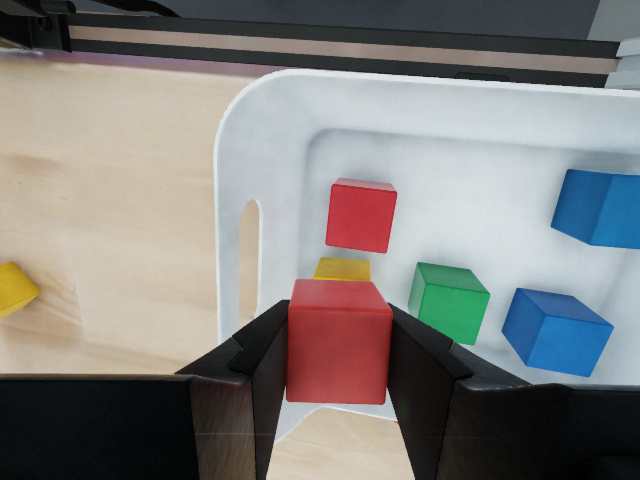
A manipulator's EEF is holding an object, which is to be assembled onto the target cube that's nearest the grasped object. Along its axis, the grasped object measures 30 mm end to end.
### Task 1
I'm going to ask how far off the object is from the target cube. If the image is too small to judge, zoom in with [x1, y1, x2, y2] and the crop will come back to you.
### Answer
[180, 140, 460, 420]
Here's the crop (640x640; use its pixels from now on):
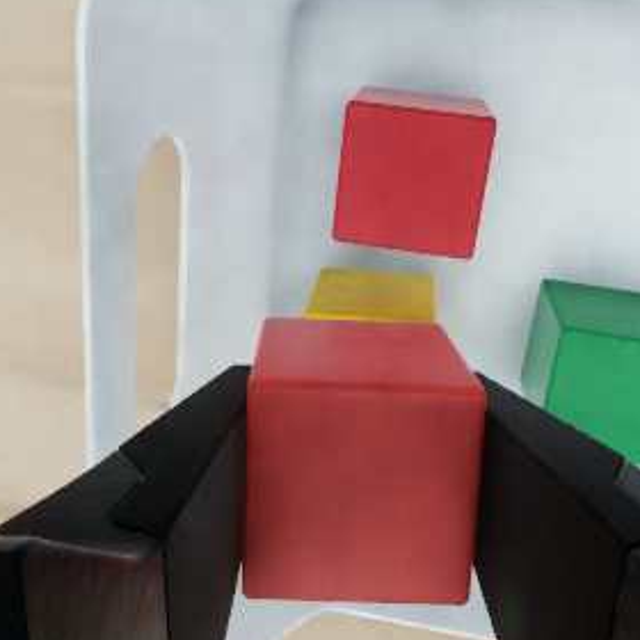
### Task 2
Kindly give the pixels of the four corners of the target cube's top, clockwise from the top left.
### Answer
(300, 311), (437, 322), (428, 441), (299, 427)
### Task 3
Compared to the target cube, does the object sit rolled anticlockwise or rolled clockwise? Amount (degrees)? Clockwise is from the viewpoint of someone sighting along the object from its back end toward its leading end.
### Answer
1.0° clockwise
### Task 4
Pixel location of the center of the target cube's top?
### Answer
(365, 377)
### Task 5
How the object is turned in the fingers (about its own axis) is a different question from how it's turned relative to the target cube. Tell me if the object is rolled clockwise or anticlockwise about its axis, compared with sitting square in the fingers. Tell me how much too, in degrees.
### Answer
0.9° clockwise
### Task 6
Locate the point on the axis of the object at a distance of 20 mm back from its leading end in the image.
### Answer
(356, 460)
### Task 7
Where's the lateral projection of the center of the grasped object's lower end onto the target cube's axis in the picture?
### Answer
(347, 480)
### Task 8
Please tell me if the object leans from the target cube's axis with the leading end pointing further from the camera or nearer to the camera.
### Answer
Further
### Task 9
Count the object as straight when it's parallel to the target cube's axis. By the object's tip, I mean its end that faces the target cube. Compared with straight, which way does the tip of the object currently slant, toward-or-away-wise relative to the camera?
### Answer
Away from the camera
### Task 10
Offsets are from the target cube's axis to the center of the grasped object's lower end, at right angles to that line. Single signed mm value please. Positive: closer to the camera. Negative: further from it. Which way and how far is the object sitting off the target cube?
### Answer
15
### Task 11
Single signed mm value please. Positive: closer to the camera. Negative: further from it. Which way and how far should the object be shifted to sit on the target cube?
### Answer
-15
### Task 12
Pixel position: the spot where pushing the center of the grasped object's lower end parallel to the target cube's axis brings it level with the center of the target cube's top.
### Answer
(367, 314)
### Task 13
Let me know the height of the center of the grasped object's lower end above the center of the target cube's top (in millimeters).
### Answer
36
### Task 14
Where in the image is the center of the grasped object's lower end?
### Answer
(348, 403)
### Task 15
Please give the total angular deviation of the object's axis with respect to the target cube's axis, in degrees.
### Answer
13.3
